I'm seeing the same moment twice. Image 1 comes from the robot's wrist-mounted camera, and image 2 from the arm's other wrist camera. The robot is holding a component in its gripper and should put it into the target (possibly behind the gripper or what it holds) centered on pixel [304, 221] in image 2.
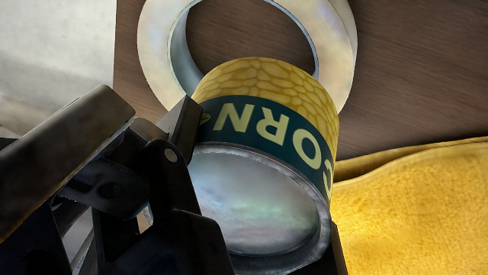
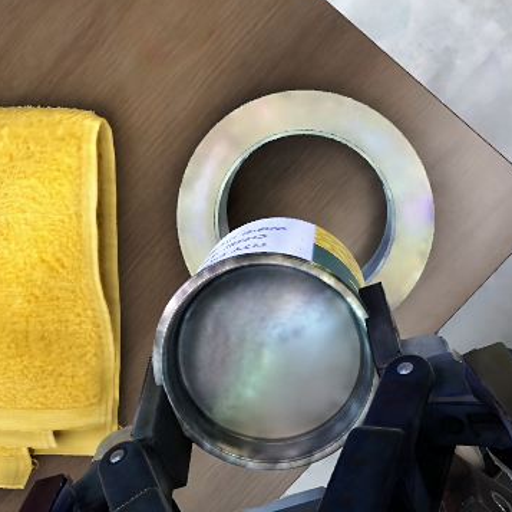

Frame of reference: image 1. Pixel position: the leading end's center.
[263, 122]
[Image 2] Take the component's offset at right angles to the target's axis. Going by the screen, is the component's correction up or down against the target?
The correction is up on the screen.
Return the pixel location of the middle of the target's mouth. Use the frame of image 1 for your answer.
[240, 65]
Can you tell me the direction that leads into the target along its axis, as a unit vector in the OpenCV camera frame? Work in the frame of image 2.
[0.05, -0.16, 0.98]
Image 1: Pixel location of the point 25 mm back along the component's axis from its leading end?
[251, 160]
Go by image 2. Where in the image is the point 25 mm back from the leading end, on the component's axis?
[275, 325]
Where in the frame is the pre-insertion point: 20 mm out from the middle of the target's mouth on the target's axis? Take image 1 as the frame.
[230, 87]
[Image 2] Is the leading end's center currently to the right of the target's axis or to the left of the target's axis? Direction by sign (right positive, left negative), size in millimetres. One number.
-7
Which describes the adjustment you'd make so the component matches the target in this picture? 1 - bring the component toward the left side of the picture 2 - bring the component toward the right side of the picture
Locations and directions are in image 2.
2
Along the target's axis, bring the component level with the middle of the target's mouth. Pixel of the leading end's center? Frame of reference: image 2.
[288, 267]
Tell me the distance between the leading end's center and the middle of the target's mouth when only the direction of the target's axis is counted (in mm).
47 mm
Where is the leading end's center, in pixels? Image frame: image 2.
[280, 301]
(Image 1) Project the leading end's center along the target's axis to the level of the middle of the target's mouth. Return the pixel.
[282, 65]
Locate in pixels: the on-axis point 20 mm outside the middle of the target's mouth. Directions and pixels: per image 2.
[302, 231]
